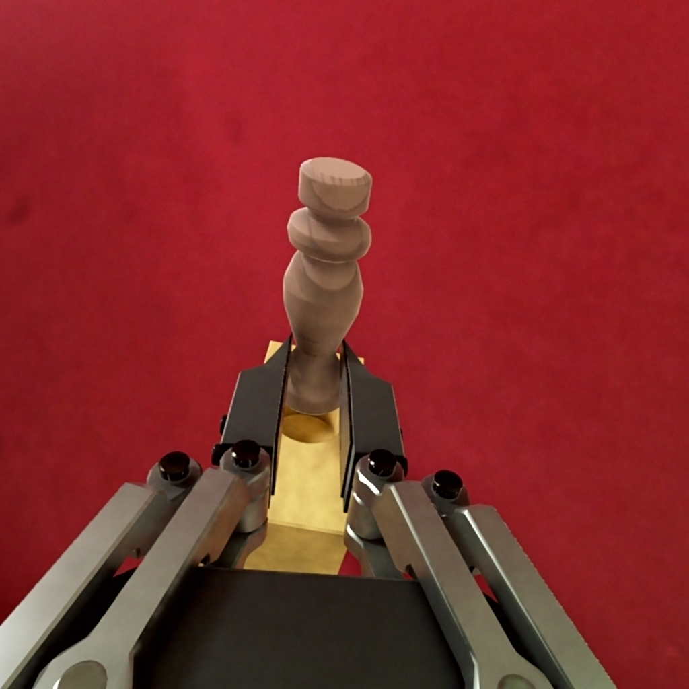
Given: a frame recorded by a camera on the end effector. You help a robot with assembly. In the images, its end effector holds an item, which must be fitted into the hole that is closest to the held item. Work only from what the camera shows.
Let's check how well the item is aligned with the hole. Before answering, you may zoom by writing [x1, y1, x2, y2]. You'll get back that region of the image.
[140, 90, 520, 470]
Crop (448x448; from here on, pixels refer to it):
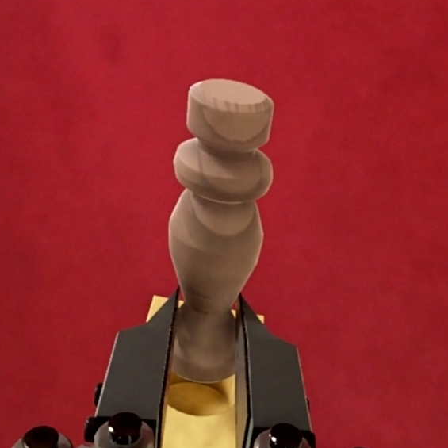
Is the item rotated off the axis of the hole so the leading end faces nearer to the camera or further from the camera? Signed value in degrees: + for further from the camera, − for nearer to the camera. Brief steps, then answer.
Leading end at (201, 358)
50 mm back along its center line: (228, 210)
If it were straight, that would be at (229, 213)
The difference has a component of 2.8 px further from the camera
At about 2.32 px/mm, that's 2.8 / 2.32 = 1.2 mm
Its tail end leans asin(1.2 / 50) = 1° that way, so its leading end points nearer to the camera
=> -1
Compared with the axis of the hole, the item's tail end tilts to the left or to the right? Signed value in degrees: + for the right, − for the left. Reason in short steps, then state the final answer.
Leading end at (201, 358)
50 mm back along its center line: (228, 210)
If it were straight, that would be at (229, 213)
The difference has a component of 1.9 px to the left
At about 4.3 px/mm, that's 1.9 / 4.3 = 0.4 mm
Its tail end leans asin(0.4 / 50) = 0° that way
=> 0
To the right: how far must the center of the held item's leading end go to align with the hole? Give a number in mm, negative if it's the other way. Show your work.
Leading end at (201, 358), hole at (197, 384)
Gap along the axis ≈ 15.3 mm
Pushed straight in, it lands at (194, 392)
Its miss has a component of 1.6 px to the left
Scale that way ≈ 3.26 px/mm
Offset = 1.6 / 3.26 = 0.5 mm
=> +0.5
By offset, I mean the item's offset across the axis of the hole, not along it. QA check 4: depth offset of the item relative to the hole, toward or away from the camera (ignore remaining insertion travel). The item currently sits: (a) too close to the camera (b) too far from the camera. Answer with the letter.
a
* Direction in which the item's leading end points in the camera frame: [-0.17, 0.76, 0.63]
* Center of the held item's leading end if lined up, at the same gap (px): (204, 350)
